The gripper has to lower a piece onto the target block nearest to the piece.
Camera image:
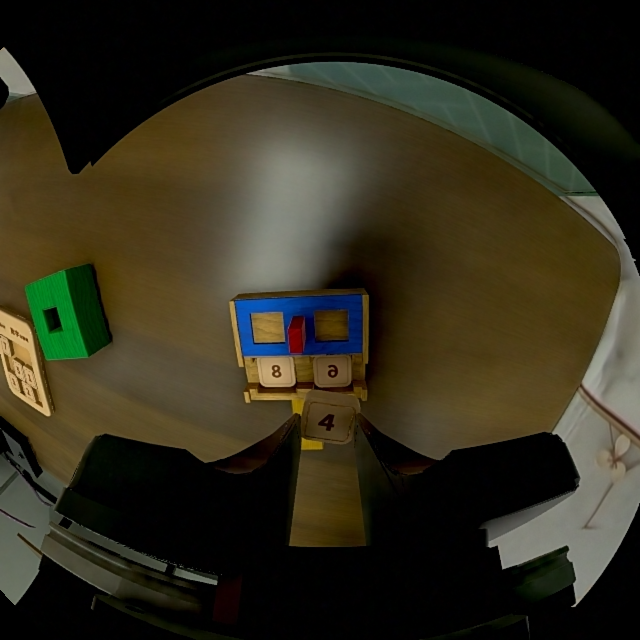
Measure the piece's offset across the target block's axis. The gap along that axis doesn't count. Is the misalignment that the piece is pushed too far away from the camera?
No
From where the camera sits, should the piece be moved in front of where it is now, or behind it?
behind
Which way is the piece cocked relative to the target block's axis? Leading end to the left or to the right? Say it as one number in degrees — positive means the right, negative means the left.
0
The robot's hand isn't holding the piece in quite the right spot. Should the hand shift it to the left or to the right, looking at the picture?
It should shift it to the right.
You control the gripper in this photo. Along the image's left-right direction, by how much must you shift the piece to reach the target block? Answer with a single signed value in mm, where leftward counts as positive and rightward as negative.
-3 mm
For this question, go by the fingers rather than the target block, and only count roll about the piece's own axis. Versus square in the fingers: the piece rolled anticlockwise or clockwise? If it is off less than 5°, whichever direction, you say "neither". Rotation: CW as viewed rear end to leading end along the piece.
clockwise
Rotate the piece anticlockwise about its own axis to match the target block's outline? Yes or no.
yes
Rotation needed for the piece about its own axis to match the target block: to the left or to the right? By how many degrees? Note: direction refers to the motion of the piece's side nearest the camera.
left, 13°
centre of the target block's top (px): (332, 371)
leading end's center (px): (328, 414)
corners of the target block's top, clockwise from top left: (312, 354), (351, 352), (351, 386), (314, 388)
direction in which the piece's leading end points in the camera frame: [0.02, -0.30, 0.95]
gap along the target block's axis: 64 mm
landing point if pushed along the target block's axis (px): (328, 360)
